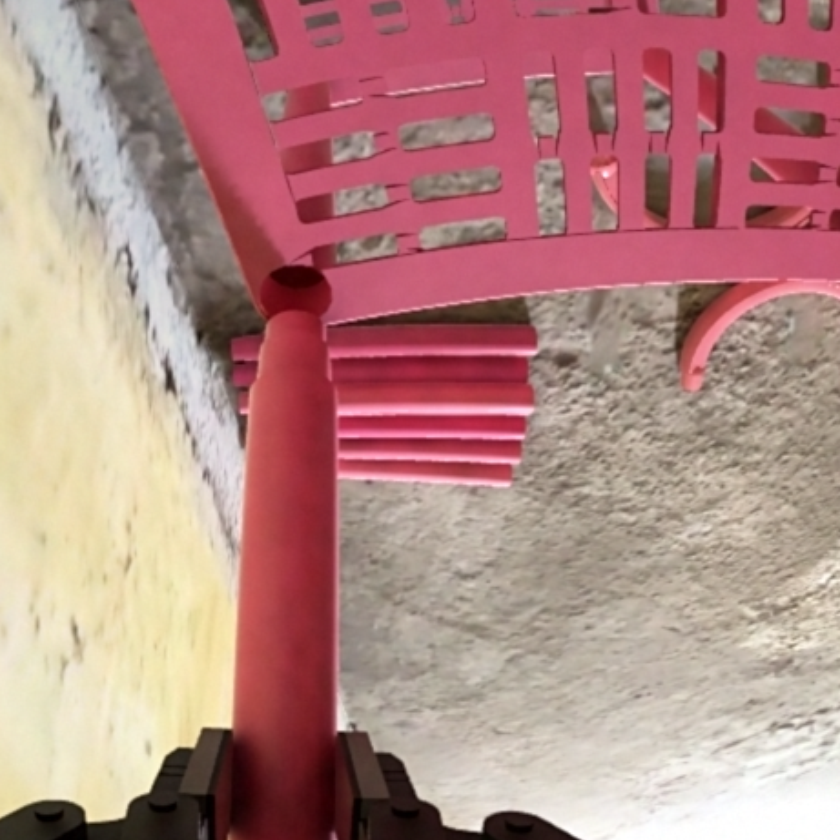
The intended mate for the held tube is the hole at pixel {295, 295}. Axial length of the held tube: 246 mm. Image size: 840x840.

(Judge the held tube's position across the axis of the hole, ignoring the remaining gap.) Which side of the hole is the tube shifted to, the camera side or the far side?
The far side, 11.0 mm.

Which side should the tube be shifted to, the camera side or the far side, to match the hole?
The camera side, 11.0 mm.

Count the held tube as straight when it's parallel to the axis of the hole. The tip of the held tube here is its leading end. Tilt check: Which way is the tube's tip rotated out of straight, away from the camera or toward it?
The tip is rotated 14° toward the camera.

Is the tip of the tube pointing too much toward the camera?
Yes
